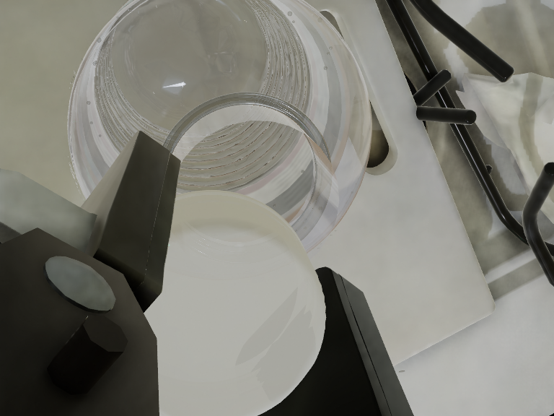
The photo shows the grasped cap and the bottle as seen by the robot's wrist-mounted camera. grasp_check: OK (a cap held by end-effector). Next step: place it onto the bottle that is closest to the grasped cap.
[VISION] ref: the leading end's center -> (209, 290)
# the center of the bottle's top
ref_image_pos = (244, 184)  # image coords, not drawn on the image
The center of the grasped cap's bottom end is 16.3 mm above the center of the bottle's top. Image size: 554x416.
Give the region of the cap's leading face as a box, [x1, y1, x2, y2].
[103, 189, 310, 382]

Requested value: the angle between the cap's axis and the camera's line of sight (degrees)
23 deg

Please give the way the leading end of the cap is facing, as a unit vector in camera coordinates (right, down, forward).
[-0.16, -0.27, 0.95]

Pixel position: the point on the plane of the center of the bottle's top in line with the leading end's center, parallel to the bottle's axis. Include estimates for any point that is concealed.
(201, 244)

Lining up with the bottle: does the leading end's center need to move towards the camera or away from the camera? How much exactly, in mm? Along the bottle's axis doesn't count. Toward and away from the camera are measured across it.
towards, 8.0 mm

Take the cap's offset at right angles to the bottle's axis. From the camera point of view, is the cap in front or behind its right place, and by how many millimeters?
Behind, 8.0 mm

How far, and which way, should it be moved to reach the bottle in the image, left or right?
9.2 mm right

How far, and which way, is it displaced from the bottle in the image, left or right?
9.2 mm left

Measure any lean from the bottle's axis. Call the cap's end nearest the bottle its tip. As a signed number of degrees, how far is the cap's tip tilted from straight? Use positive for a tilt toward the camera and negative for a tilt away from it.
-4°

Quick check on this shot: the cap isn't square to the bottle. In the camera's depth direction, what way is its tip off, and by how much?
Away from the camera, 4°
